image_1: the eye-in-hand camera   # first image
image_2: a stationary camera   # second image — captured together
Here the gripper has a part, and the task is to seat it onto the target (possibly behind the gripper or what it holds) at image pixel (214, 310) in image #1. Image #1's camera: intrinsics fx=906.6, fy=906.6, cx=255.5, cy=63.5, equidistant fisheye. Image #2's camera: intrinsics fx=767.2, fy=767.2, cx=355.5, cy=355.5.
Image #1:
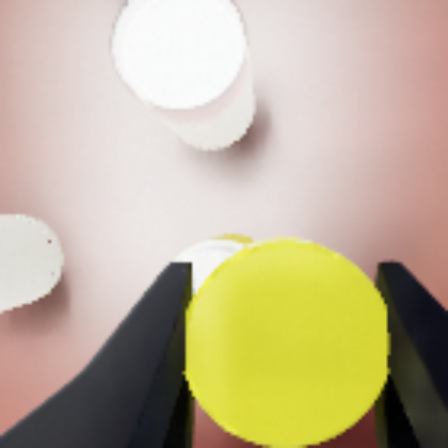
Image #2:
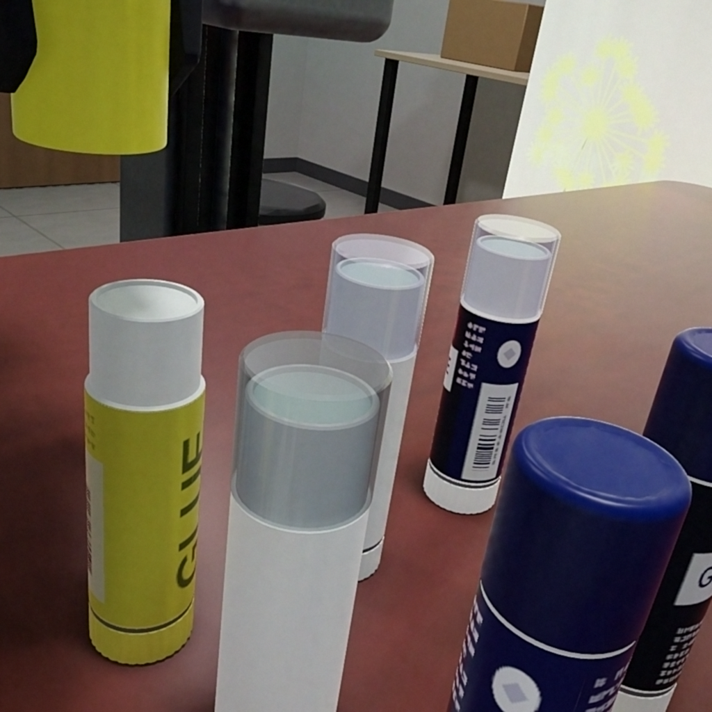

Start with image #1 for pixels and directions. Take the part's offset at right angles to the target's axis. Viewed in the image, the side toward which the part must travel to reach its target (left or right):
Left

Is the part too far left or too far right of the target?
right

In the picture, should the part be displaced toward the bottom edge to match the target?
Yes

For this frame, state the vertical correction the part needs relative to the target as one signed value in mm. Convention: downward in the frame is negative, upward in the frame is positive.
-1.7 mm
